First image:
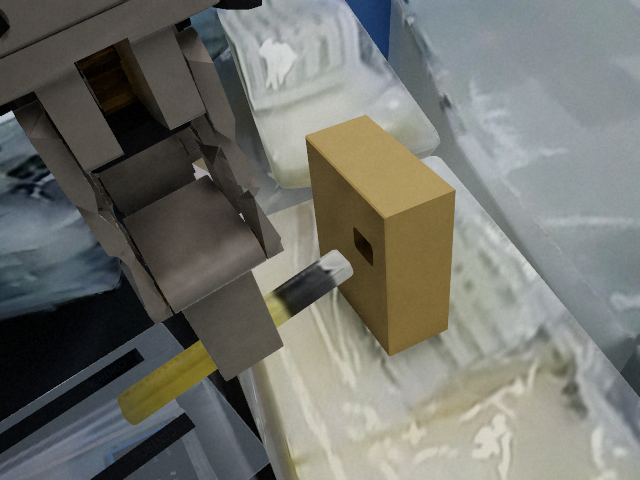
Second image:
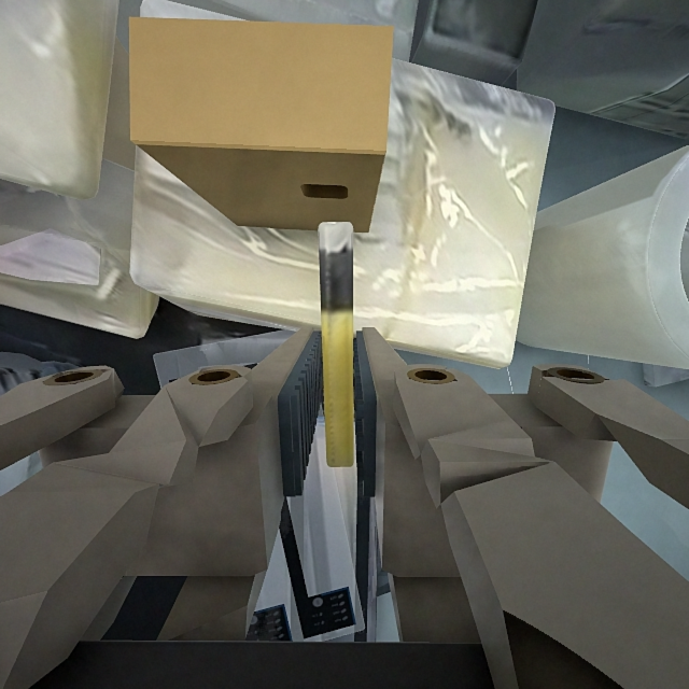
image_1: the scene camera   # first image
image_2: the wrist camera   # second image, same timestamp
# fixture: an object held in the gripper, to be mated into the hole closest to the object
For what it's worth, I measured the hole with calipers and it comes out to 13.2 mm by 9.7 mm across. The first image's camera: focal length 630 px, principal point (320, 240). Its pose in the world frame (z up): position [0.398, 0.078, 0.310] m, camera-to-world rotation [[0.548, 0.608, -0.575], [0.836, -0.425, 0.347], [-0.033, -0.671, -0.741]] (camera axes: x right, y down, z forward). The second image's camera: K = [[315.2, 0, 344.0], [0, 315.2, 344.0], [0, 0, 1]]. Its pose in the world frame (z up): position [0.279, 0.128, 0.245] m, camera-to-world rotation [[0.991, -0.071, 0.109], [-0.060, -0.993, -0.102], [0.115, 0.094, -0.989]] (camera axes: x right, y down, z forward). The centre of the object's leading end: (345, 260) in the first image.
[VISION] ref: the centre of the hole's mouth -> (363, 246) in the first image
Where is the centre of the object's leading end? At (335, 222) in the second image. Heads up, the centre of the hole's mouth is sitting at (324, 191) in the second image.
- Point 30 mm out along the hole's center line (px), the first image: (281, 280)
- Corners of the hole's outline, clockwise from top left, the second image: (299, 183), (347, 185), (348, 199), (304, 197)
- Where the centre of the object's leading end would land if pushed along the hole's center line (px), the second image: (337, 191)
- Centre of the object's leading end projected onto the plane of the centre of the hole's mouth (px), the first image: (368, 251)
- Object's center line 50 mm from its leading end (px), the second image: (338, 381)
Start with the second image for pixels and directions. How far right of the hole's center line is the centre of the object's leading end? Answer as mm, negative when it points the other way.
+3.5
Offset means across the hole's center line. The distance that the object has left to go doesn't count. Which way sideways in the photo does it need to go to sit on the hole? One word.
left
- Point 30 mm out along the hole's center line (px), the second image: (320, 297)
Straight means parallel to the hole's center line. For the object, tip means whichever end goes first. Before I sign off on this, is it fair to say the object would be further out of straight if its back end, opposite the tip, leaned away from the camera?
Yes
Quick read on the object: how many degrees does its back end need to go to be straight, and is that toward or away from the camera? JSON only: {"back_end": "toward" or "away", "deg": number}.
{"back_end": "toward", "deg": 13}
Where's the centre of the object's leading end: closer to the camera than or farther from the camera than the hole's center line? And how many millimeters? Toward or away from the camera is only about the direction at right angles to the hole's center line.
Closer, 0.9 mm
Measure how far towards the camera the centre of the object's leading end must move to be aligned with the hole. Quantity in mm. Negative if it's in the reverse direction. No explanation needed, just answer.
-0.9
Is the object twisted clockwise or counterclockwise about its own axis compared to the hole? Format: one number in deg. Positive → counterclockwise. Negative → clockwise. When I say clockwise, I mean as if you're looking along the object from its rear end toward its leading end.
-1
